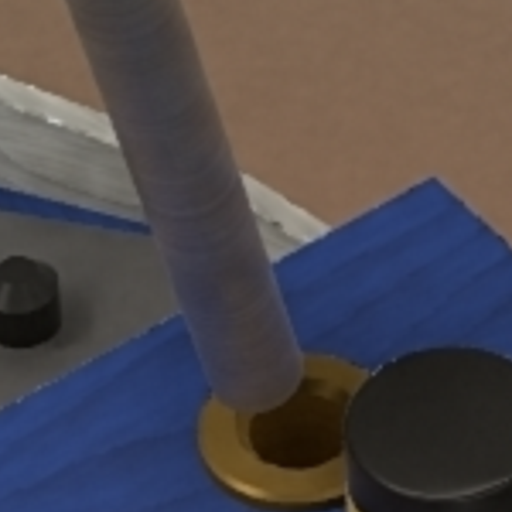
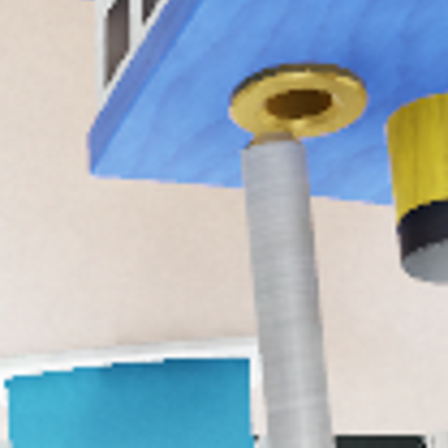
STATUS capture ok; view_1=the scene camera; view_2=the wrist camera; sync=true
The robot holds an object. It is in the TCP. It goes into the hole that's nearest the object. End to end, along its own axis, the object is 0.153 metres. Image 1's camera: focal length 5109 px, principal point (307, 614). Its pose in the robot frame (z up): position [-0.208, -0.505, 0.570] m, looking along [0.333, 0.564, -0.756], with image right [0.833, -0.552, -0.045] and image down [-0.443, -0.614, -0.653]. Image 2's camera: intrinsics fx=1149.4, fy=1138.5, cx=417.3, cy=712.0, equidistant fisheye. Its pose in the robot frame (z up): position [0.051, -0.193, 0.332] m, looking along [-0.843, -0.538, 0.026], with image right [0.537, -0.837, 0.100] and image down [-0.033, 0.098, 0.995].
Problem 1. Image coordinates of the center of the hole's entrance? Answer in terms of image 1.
(298, 423)

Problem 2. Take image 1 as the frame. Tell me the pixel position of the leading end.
(259, 381)

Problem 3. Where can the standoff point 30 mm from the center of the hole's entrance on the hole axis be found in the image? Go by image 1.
(281, 162)

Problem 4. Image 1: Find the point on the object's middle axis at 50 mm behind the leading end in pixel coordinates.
(143, 57)

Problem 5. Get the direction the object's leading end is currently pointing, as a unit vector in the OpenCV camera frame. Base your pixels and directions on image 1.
[0.16, 0.44, 0.88]

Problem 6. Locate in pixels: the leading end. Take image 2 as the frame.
(272, 135)

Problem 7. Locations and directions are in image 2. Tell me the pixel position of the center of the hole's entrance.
(299, 109)

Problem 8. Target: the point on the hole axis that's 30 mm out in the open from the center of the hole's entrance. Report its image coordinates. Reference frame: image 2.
(318, 331)

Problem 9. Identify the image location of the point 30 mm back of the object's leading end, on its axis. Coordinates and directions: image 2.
(293, 371)

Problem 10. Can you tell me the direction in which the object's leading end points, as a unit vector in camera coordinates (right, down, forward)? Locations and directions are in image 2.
[-0.08, -0.95, -0.30]

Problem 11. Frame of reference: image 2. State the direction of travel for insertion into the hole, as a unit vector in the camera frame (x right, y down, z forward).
[-0.10, -0.99, -0.03]

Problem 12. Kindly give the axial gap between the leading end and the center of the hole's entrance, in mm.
3.4 mm

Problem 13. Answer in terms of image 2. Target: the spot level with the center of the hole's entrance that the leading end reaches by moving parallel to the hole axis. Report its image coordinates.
(270, 112)

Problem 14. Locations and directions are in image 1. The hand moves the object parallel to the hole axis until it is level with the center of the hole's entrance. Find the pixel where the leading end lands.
(261, 409)

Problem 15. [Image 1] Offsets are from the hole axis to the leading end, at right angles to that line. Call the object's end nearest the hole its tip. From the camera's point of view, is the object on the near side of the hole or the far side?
The far side.

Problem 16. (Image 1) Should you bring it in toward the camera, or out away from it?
In toward the camera

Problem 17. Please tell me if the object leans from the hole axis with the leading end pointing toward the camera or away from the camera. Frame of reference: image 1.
Away

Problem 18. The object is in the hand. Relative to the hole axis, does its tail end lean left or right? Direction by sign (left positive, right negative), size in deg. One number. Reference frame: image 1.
8
